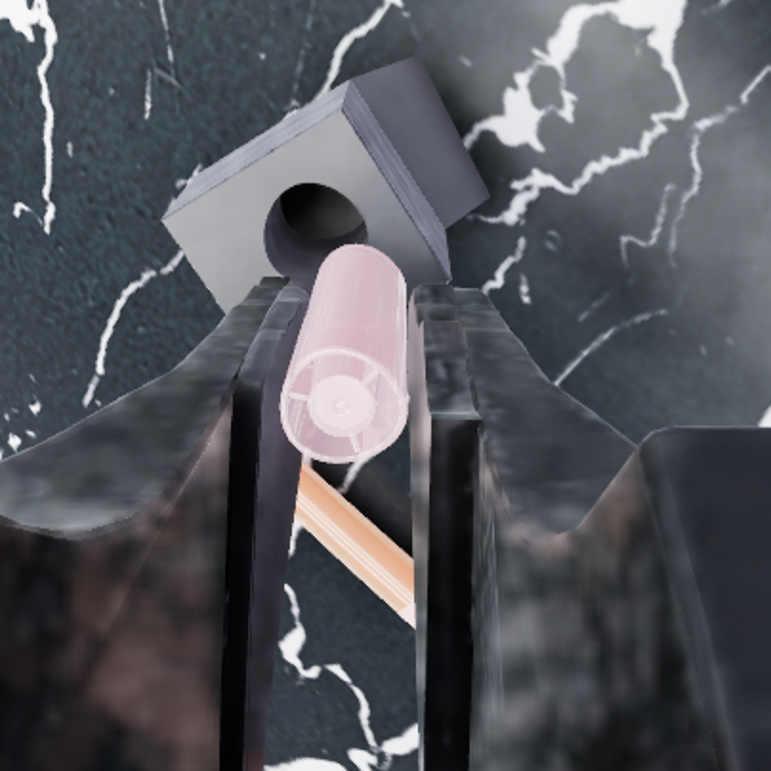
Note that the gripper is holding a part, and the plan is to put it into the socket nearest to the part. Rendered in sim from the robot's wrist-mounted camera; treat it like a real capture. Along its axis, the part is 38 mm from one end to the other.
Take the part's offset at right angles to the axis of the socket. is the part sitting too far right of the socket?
yes

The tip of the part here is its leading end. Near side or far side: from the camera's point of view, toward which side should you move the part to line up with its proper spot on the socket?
Near side
